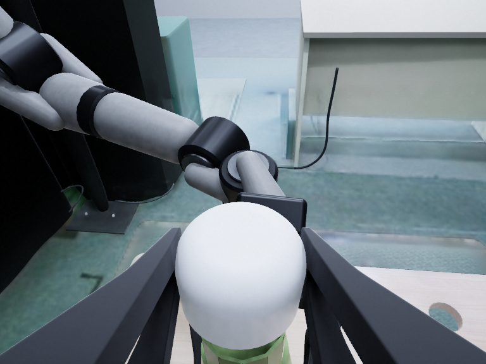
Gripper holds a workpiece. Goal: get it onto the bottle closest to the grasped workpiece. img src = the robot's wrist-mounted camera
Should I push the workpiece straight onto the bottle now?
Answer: Not yet. Swing the workpiece's back end 3.0° left, pivoting on its lower end. Shift the workpiece 2 mm away from the camera. Then push it straight on.
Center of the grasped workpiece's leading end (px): [240, 289]
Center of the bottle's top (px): [242, 316]
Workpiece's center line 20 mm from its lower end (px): [241, 256]
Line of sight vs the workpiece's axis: 31.2°
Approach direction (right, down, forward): [0.03, 0.76, 0.65]
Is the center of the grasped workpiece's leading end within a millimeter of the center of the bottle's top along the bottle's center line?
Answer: No
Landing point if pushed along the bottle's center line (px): [242, 321]
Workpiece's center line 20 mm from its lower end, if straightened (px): [238, 255]
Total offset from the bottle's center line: 2 mm
